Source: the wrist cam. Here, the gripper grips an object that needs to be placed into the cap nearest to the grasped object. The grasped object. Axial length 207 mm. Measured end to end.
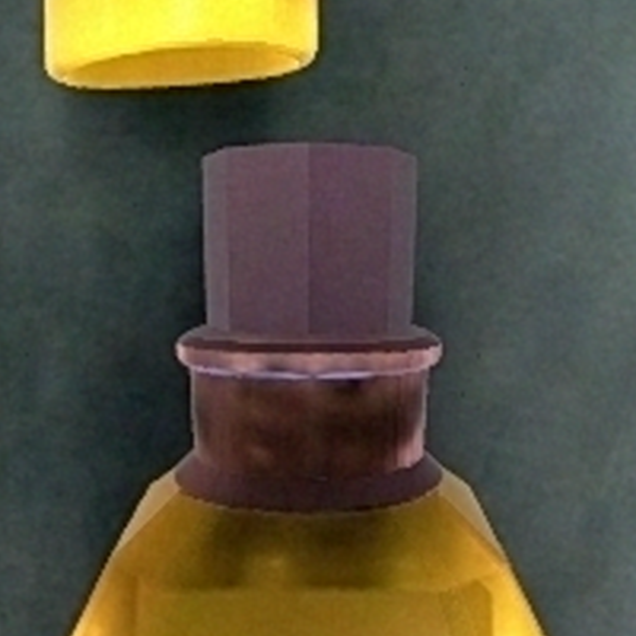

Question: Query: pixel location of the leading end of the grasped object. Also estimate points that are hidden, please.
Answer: (309, 152)
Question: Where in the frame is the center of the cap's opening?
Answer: (181, 68)
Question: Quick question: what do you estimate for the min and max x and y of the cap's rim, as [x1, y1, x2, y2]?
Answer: [65, 46, 297, 86]
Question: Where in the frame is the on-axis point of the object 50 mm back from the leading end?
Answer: (308, 530)
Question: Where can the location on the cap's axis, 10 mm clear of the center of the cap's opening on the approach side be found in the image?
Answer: (183, 146)
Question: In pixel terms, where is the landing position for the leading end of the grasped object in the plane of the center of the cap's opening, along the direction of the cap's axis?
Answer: (310, 65)
